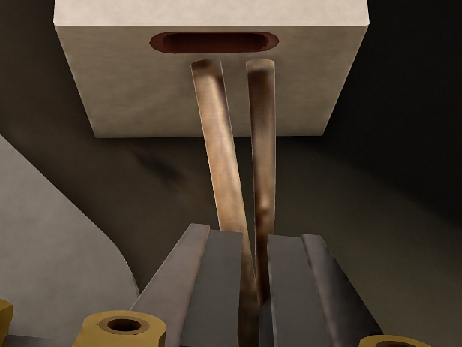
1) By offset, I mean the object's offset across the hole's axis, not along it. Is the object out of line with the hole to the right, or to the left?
right
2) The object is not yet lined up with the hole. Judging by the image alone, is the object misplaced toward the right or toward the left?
Toward the right
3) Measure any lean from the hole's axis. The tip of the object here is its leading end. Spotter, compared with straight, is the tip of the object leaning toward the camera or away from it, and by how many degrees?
Away from the camera, 2.0°
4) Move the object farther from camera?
No
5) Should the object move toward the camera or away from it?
toward
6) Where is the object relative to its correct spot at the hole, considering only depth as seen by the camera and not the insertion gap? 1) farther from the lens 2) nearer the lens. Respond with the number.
1
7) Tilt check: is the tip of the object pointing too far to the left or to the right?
left
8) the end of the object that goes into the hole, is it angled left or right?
left
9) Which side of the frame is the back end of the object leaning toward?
Right
